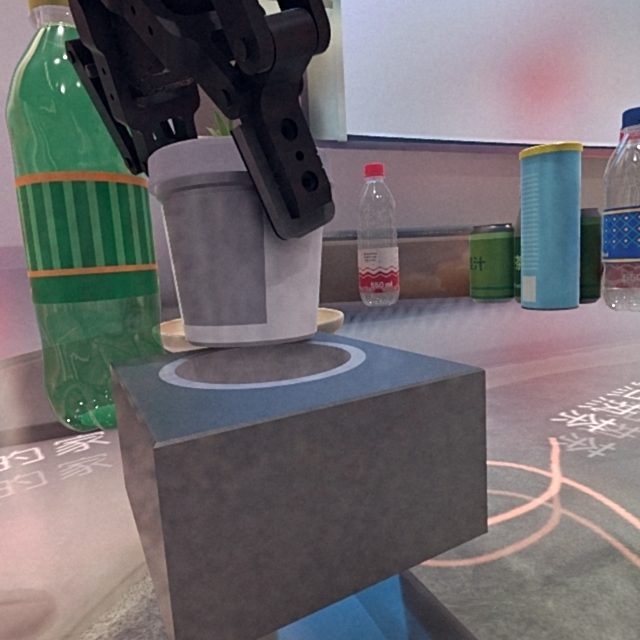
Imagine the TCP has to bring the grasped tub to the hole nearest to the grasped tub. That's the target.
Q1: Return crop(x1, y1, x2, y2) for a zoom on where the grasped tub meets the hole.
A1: crop(120, 120, 510, 510)
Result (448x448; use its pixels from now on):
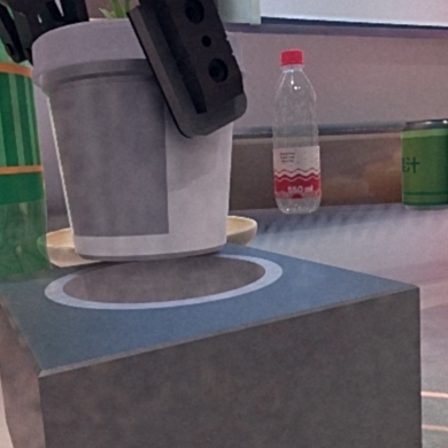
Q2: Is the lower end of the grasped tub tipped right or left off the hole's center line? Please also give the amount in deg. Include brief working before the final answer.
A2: Lower end at x=152, y=250
50 mm back along its center line: x=143, y=105
If it were straight, that would be at x=140, y=104
The difference has a component of 3.0 px right
At about 2.98 px/mm, that's 3.0 / 2.98 = 1.0 mm
Its upper end leans asin(1.0 / 50) = 1° that way, so its lower end points left
Final answer: left, 1°
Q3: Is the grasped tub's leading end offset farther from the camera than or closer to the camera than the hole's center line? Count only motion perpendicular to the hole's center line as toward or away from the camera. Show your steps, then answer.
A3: Lower end at x=152, y=250, hole at x=166, y=276
Gap along the axis ≈ 3.6 mm
Pushed straight in, it lands at x=153, y=260
Its miss has a component of 16.2 px farther from the camera
Scale that way ≈ 0.6 px/mm
Offset = 16.2 / 0.6 = 27.0 mm
Final answer: farther
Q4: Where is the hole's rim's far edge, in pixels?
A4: x=163, y=258
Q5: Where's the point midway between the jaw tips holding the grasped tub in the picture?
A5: x=158, y=140
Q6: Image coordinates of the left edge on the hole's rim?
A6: x=63, y=285
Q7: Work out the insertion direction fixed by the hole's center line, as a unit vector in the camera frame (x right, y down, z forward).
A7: [0.06, 0.99, 0.13]
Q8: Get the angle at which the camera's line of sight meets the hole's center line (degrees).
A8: 78°
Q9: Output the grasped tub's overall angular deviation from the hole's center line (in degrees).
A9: 3°
